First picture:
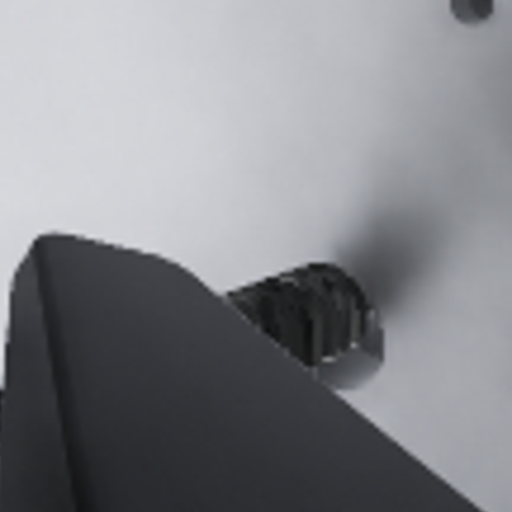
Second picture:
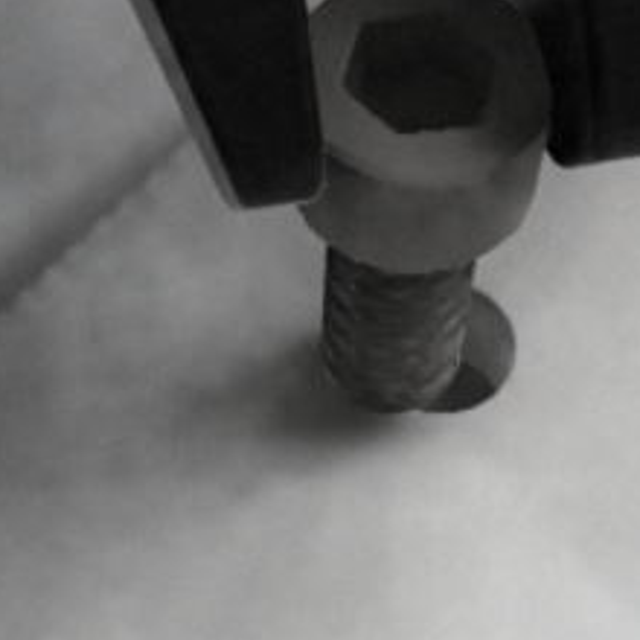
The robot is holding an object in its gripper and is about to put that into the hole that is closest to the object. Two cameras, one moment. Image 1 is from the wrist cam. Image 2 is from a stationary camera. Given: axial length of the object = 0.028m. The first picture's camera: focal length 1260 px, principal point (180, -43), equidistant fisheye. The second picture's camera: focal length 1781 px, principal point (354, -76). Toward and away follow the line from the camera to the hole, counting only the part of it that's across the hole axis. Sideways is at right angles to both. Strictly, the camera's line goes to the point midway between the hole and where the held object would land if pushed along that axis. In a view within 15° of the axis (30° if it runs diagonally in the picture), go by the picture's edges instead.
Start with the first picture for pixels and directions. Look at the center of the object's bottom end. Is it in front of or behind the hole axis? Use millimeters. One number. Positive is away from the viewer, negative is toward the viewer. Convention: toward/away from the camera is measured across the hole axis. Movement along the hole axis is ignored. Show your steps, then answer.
The first picture: leading end at (326, 308), hole at (337, 341)
The second picture: leading end at (389, 353), hole at (440, 344)
Let g be the gap along the axis, d the offset away from the first picture's camera, and s the offset downward in the first picture
s ≈ -2.9 mm
In the first picture it looks -0.6 mm out along the axis: 0.55 g + 0.83 d + 0.02 s = -0.6
In the second picture it looks -2.9 mm across the axis (right is positive): 1.0 d + 0.08 s = -2.9
Solving: g = 3.0 mm, d = -2.7 mm
So: -2.7
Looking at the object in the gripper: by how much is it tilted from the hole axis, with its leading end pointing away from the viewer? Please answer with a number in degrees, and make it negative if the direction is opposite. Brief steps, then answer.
Leading end at (326, 308)
10 mm back along its center line: (255, 337)
If it were straight, that would be at (262, 339)
The difference has a component of 5.1 px away from the viewer
At about 10.54 px/mm, that's 5.1 / 10.54 = 0.5 mm
Its tail end leans asin(0.5 / 10) = 3° that way, so its leading end points toward the viewer
So: -3
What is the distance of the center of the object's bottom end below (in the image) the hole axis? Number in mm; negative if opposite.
-2.9
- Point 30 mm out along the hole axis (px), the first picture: (117, 453)
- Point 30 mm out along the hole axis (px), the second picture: (458, 29)
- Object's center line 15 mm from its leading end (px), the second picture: (404, 220)
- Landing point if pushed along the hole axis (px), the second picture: (389, 380)
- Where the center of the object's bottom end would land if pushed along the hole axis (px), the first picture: (345, 299)
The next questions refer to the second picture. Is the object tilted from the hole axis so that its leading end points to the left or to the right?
Left
